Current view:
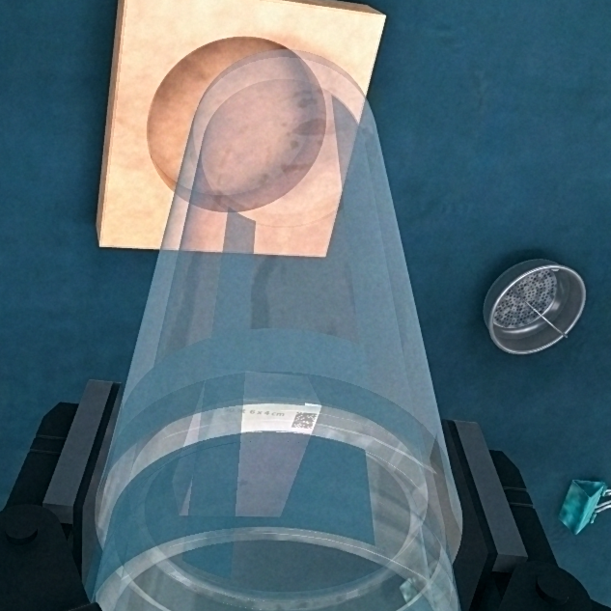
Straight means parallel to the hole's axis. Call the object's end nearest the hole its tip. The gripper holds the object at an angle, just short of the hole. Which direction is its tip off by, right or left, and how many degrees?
Right, 16 degrees
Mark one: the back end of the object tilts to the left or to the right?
left
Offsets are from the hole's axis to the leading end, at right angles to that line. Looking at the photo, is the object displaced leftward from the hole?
No
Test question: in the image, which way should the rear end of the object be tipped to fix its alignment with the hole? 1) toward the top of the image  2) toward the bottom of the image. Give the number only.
1
